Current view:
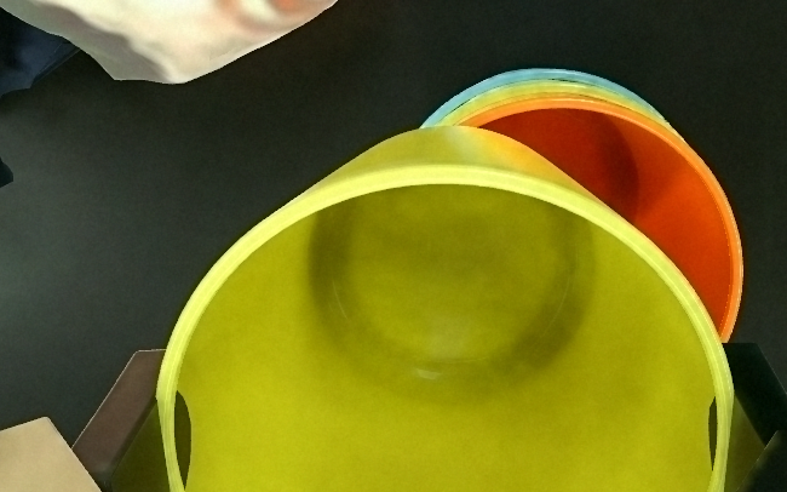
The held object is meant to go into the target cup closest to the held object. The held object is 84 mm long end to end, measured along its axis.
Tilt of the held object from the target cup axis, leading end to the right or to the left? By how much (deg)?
0°

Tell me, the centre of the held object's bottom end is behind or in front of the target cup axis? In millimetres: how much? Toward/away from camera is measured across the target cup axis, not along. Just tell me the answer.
In front, 8 mm

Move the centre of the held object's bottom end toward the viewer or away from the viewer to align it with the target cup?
Away

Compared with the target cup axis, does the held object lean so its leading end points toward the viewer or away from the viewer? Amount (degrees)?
Toward, 1°

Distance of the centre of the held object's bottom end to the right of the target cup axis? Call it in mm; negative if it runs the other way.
-20

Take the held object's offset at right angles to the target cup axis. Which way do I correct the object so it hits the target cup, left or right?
right
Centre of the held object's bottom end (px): (451, 262)
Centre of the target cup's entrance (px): (553, 289)
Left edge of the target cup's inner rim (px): (376, 304)
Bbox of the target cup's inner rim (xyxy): [377, 107, 733, 447]
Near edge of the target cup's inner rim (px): (542, 108)
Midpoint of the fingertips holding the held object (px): (447, 381)
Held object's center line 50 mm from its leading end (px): (448, 357)
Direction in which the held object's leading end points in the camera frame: [0.00, -0.41, 0.91]

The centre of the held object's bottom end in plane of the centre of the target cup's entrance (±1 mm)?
Yes
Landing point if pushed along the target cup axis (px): (451, 261)
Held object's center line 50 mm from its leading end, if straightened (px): (445, 354)
